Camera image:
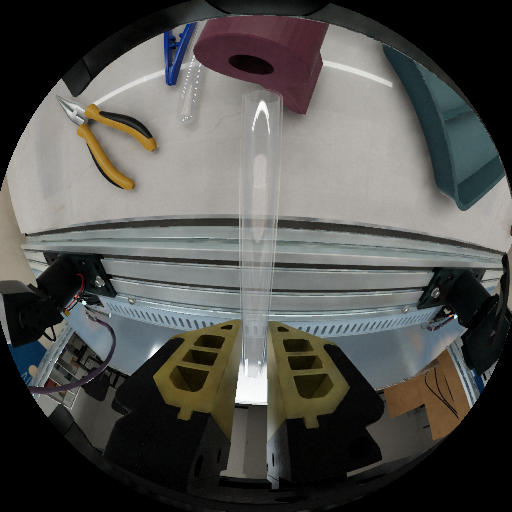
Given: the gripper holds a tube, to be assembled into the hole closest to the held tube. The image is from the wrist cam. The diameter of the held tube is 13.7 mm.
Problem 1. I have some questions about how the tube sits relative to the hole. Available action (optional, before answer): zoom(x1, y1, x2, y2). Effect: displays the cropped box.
zoom(150, 0, 390, 240)
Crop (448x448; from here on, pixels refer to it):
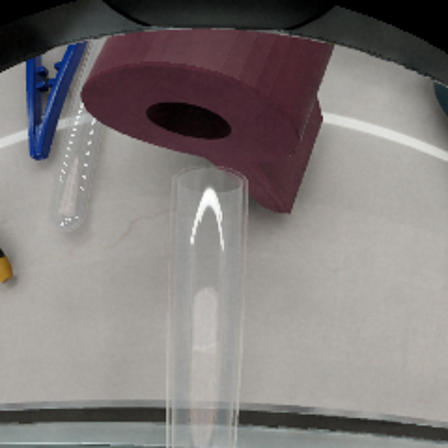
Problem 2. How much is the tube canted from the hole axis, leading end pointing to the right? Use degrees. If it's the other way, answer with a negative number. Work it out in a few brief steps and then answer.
Leading end at (209, 180)
30 mm back along its center line: (205, 331)
If it were straight, that would be at (166, 323)
The difference has a component of 36.1 px to the right
At about 5.32 px/mm, that's 36.1 / 5.32 = 6.8 mm
Its tail end leans asin(6.8 / 30) = 13° that way, so its leading end points to the left
Final answer: -13
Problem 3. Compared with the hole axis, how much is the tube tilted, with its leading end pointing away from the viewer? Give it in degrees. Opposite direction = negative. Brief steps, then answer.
If it were straight, the tube would be seen about 74° from end-on
It's seen about 64° from end-on
Its tail end leans 74 - 64 = 10° toward the viewer, so its leading end points away from the viewer
Final answer: 10
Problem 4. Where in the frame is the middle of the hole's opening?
(188, 121)
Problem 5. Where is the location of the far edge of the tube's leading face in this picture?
(205, 194)
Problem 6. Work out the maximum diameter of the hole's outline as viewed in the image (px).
88 px
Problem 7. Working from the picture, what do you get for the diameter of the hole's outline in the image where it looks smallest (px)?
32 px
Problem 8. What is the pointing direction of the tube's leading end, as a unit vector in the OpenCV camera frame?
[0.03, -0.91, -0.41]
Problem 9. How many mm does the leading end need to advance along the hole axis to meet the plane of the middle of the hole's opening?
12.0 mm
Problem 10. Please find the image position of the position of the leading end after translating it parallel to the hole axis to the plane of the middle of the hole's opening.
(228, 130)
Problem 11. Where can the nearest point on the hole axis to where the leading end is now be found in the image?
(170, 171)
